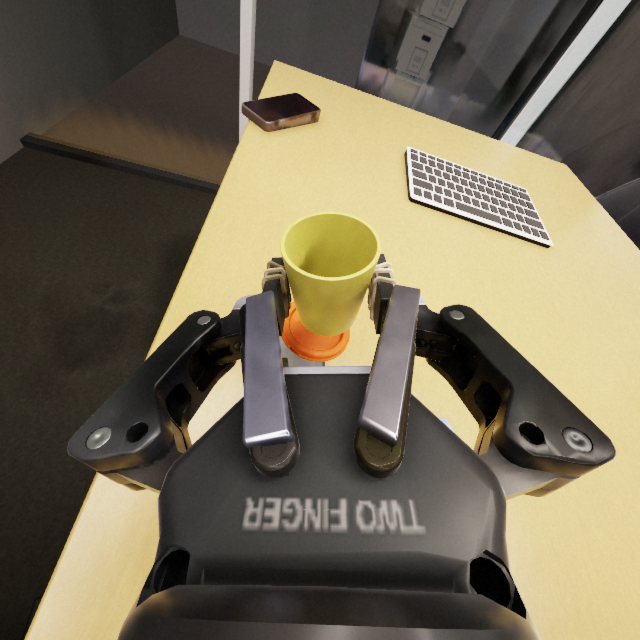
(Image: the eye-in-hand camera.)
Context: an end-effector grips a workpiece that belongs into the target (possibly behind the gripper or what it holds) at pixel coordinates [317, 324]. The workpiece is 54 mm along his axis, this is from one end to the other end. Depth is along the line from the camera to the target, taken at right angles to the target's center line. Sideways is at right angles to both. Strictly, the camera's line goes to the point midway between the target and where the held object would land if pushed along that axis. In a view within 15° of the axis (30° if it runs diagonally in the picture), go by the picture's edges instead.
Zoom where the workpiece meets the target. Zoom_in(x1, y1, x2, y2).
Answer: zoom_in(220, 200, 440, 420)
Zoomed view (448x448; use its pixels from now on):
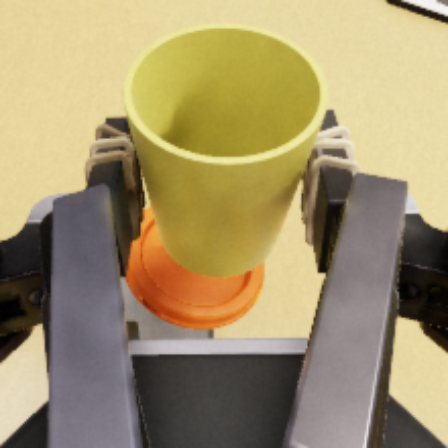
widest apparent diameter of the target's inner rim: 114 px
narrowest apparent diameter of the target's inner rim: 94 px

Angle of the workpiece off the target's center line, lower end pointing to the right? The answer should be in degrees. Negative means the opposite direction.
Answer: +13.6

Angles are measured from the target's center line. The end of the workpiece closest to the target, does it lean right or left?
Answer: It leans right.
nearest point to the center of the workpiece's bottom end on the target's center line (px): (219,210)

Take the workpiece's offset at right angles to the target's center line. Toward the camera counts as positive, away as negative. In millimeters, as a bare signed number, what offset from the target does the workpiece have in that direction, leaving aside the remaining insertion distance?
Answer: 5.7
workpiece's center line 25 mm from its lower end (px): (221,172)
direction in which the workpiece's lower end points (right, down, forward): [-0.01, 0.55, 0.84]
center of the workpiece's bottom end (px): (218,226)
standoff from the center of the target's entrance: 26.0 mm
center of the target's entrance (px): (198,253)
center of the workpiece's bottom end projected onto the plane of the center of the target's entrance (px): (197,268)
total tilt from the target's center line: 14.5°
